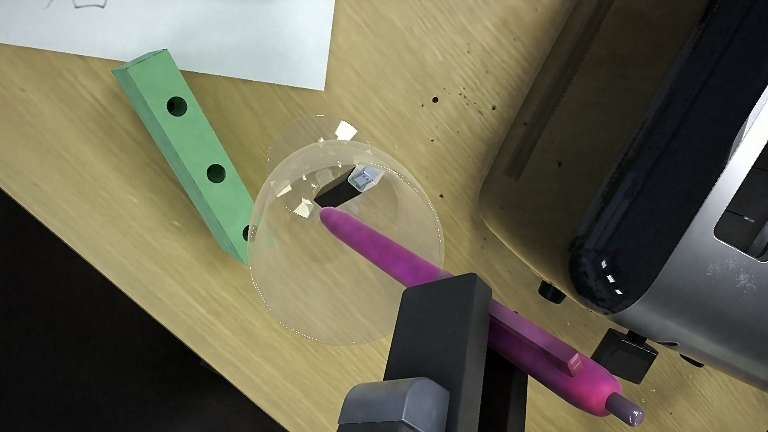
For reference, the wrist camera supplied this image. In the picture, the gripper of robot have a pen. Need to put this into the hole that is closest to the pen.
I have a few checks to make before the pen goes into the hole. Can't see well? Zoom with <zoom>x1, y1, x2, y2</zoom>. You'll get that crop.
<zoom>140, 40, 410, 310</zoom>
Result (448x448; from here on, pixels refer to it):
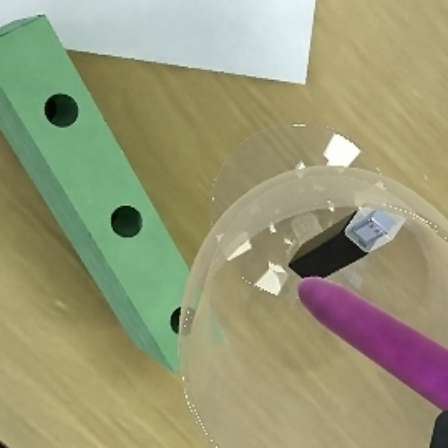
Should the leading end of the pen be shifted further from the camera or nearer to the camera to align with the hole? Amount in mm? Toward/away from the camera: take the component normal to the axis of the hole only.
further, 5.9 mm
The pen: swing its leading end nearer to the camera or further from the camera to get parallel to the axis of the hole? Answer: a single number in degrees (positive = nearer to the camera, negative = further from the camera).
2
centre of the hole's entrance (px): [126, 221]
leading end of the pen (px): [302, 284]
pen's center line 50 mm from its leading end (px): [407, 353]
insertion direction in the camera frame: [-0.55, -0.18, 0.81]
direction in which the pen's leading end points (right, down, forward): [-0.48, -0.26, 0.84]
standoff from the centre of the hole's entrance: 144.5 mm
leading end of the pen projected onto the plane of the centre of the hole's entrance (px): [112, 212]
